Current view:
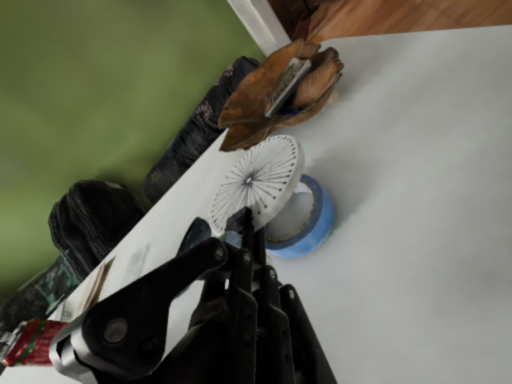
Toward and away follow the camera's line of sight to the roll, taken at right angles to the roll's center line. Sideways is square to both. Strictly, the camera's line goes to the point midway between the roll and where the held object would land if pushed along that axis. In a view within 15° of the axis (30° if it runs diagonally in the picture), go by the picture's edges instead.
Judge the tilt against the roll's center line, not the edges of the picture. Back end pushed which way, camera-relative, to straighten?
Toward the camera.
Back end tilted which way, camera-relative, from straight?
Away from the camera.
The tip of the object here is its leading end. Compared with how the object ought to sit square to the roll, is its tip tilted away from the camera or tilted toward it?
Toward it
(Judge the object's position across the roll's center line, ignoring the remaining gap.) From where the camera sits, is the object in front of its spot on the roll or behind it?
in front
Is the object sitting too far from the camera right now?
No
